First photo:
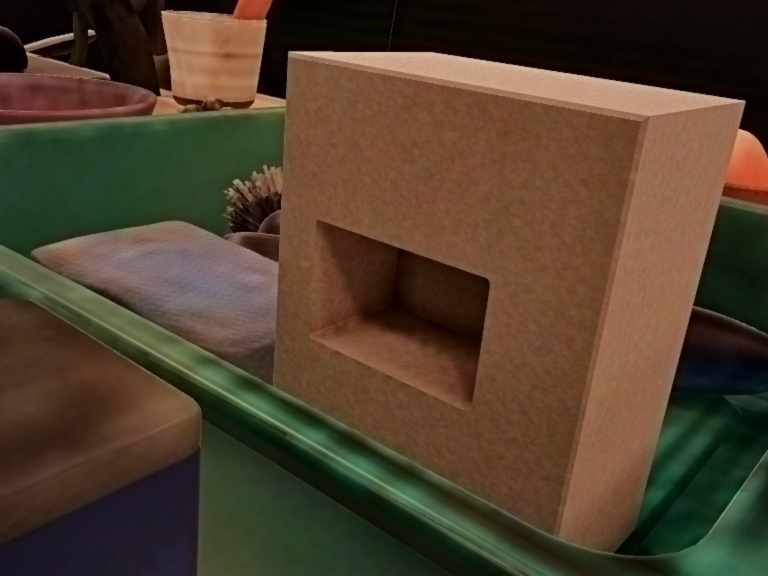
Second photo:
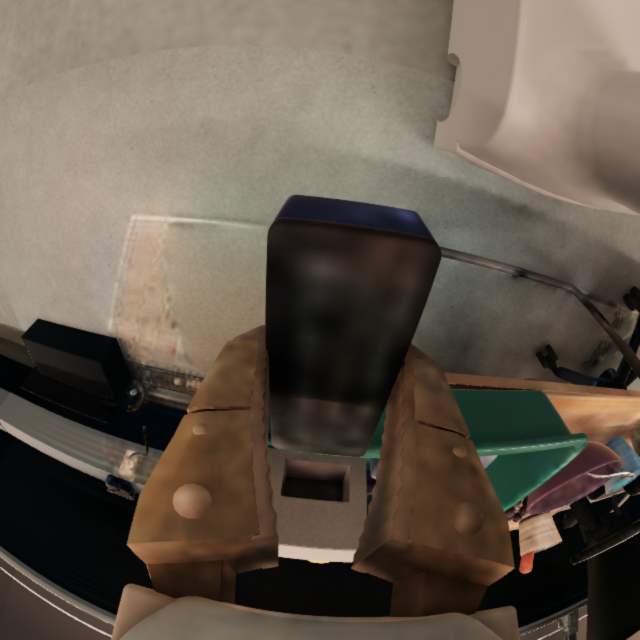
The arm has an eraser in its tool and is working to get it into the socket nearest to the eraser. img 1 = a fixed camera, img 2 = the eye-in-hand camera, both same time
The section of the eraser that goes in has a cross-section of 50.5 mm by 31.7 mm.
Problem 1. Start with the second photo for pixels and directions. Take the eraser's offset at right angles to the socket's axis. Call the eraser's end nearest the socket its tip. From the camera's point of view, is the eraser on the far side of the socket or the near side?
The near side
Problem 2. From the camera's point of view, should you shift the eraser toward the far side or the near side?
The far side
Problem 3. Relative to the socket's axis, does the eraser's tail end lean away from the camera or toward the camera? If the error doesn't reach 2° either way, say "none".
none
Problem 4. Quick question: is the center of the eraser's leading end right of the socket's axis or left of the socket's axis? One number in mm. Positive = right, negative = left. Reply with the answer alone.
-4
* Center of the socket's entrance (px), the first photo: (389,311)
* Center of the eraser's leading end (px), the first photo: (112,432)
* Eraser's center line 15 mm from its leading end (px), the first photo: (18,469)
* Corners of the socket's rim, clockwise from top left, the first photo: (316,219), (491,279), (470,413), (308,337)
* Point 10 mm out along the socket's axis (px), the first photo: (361,322)
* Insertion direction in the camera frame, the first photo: [0.64, -0.22, 0.74]
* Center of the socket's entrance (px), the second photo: (316,480)
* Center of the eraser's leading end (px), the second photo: (319,430)
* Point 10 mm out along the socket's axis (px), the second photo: (317,475)
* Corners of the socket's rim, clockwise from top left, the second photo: (285,458), (350,465), (349,502), (280,495)
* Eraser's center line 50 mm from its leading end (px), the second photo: (330,371)
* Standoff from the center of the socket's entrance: 76 mm
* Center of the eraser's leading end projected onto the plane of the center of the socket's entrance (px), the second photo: (310,481)
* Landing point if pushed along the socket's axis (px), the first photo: (405,313)
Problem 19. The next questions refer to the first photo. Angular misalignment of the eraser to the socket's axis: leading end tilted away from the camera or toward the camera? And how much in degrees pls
0°
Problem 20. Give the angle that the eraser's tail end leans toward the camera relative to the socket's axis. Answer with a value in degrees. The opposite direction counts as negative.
0
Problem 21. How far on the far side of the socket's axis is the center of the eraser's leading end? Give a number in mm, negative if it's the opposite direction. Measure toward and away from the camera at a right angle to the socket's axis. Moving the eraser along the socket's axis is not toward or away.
-4
